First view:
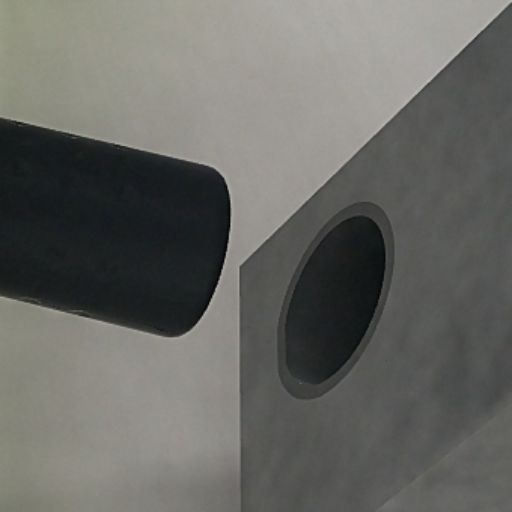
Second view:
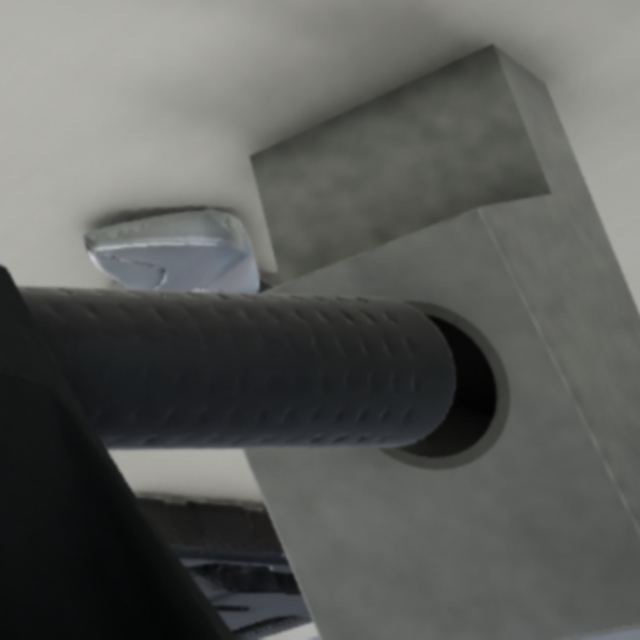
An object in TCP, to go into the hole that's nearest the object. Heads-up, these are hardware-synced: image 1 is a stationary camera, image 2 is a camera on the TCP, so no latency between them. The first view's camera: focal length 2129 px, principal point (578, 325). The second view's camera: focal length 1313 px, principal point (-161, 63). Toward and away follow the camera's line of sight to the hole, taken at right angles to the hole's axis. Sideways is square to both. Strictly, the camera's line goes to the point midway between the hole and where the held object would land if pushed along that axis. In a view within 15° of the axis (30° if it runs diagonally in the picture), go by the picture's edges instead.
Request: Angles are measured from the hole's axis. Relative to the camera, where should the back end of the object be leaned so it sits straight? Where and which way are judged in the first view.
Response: Toward the camera
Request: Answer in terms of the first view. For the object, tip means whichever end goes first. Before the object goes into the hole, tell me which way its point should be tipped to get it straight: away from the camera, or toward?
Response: Away
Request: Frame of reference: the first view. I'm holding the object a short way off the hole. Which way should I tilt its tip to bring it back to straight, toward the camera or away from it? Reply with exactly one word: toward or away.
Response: away
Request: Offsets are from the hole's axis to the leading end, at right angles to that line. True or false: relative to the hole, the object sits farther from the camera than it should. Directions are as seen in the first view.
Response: True
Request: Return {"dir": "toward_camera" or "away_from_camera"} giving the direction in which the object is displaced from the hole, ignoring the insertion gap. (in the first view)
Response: {"dir": "away_from_camera"}
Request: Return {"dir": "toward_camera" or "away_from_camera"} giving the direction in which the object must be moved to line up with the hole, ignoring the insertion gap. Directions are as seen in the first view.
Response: {"dir": "toward_camera"}
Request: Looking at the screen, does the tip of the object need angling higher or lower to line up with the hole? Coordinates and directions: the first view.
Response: Lower
